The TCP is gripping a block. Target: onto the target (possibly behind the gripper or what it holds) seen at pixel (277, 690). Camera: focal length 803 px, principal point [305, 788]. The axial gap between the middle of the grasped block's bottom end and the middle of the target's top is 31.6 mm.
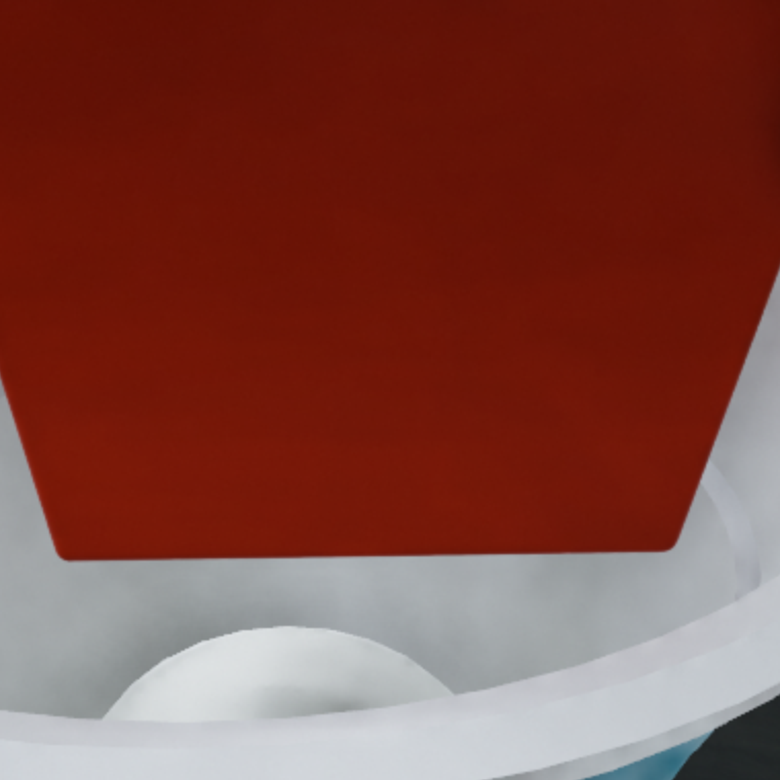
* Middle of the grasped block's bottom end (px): [356, 413]
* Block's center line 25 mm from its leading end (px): [362, 24]
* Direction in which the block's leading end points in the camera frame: [0.03, 0.63, 0.77]
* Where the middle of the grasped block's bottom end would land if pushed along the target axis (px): [351, 682]
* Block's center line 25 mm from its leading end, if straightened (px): [362, 23]
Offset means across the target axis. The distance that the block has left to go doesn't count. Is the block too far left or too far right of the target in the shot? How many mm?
Right, 9 mm
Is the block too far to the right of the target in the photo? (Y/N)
Y
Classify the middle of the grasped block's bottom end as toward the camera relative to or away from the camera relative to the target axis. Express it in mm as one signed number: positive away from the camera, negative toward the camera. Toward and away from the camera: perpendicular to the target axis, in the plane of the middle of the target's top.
+1
